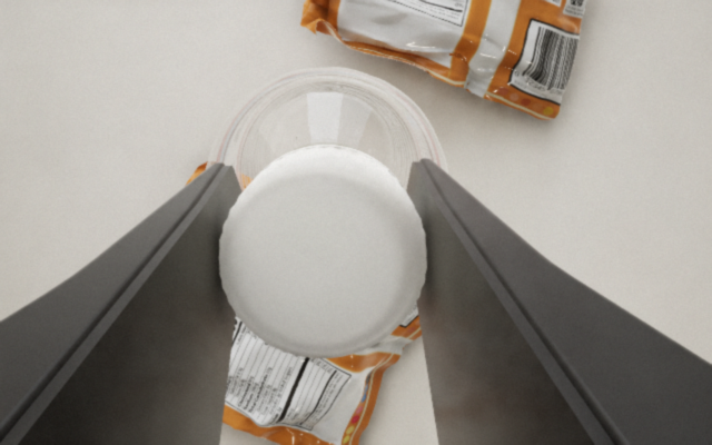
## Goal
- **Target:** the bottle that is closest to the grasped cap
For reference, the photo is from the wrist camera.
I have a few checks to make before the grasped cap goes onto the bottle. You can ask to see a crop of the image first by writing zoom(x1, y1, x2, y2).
zoom(150, 40, 490, 380)
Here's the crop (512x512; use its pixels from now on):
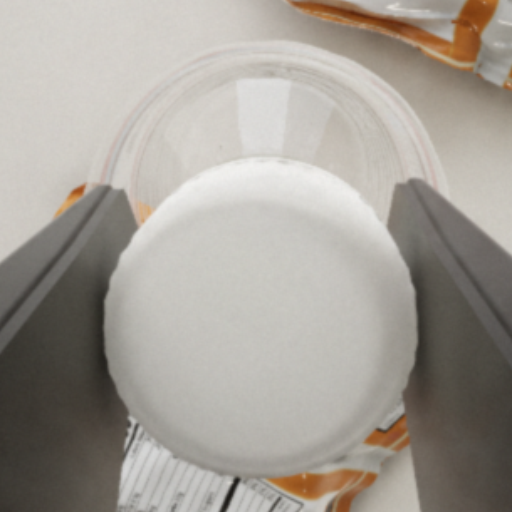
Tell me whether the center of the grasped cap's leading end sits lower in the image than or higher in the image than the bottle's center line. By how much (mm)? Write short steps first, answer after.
Leading end at (265, 294), bottle at (265, 262)
Gap along the axis ≈ 26.7 mm
Pushed straight on, it lands at (267, 250)
Its miss has a component of 11.8 px up in the image
Scale that way ≈ 7.17 px/mm
Offset = 11.8 / 7.17 = 1.6 mm
So: 1.6 mm higher
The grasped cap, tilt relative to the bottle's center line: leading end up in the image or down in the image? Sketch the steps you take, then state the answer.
Leading end at (265, 294)
10 mm back along its center line: (263, 322)
If it were straight, that would be at (264, 319)
The difference has a component of 2.9 px down in the image
At about 10.47 px/mm, that's 2.9 / 10.47 = 0.3 mm
Its tail end leans asin(0.3 / 10) = 2° that way, so its leading end points up in the image
So: Up
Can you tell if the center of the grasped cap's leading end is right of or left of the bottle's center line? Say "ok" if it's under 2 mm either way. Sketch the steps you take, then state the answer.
Leading end at (265, 294), bottle at (265, 262)
Gap along the axis ≈ 26.7 mm
Pushed straight on, it lands at (267, 250)
Its miss has a component of 2.3 px right
Scale that way ≈ 7.32 px/mm
Offset = 2.3 / 7.32 = 0.3 mm
So: ok
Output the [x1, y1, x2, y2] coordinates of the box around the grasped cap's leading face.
[128, 157, 400, 421]
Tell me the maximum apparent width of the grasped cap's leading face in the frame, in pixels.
272
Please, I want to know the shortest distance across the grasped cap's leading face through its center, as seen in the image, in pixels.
262
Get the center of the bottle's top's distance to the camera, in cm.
11.1 cm
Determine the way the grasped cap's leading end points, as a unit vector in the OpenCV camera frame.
[-0.04, -0.23, 0.97]
